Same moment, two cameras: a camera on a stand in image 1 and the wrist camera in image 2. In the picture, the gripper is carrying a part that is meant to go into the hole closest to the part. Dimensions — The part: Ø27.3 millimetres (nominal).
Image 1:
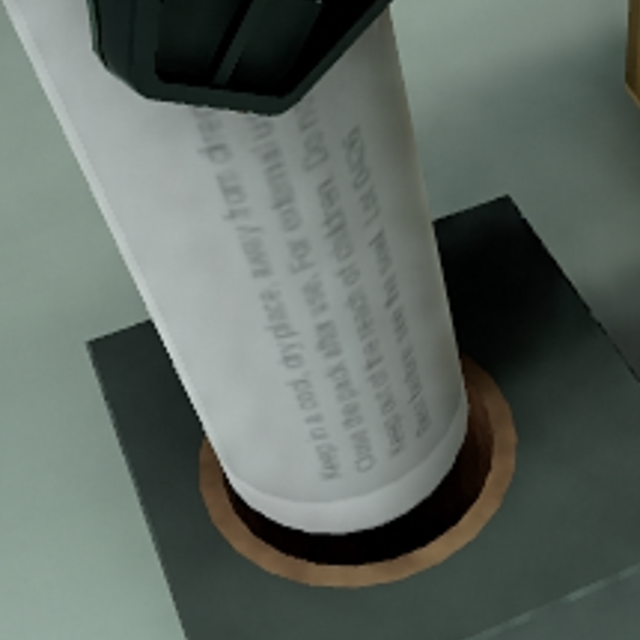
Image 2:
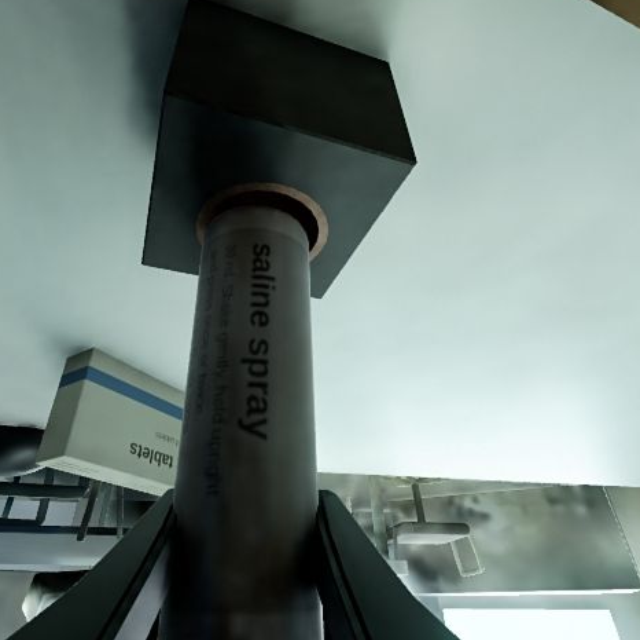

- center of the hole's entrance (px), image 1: (357, 447)
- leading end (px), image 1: (347, 432)
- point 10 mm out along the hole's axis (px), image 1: (347, 389)
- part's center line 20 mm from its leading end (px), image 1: (310, 318)
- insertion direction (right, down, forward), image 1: [0.05, 0.68, 0.74]
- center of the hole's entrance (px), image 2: (262, 233)
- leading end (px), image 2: (256, 237)
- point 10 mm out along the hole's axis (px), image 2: (261, 262)
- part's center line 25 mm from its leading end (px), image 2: (252, 321)
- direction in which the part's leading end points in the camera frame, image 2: [0.01, -0.85, 0.52]
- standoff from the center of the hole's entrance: 1 mm
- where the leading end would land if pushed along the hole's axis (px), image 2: (256, 233)
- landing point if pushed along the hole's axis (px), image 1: (348, 438)

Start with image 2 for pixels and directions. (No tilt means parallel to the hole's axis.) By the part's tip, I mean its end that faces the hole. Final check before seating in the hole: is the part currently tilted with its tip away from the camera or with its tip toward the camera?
It is tilted with its tip 5° toward the camera.

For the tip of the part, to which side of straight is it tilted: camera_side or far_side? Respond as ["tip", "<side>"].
["tip", "camera_side"]

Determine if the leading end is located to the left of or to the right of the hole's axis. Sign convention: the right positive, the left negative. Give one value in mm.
-2

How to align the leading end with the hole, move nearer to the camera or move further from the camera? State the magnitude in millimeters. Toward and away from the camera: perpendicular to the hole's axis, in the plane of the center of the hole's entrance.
0 mm

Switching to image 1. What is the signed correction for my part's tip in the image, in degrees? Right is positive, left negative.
-4°

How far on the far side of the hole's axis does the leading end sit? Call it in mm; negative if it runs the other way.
+1
